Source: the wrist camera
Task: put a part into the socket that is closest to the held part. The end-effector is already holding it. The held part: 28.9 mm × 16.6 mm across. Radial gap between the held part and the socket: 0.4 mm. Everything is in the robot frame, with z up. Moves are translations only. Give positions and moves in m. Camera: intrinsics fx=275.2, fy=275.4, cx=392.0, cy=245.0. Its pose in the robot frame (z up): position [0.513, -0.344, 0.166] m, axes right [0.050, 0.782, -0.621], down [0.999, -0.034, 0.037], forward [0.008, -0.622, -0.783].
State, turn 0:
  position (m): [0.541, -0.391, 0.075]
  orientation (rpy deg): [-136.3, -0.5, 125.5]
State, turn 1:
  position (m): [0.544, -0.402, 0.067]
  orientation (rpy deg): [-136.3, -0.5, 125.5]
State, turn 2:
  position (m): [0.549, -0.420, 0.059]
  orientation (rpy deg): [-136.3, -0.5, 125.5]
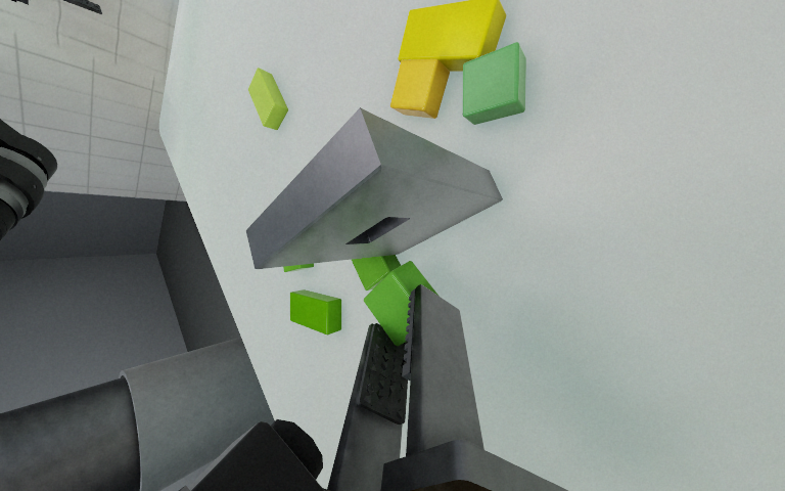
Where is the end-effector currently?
[0.549, -0.420, 0.059]
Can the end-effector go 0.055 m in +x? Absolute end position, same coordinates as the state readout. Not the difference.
[0.604, -0.420, 0.059]
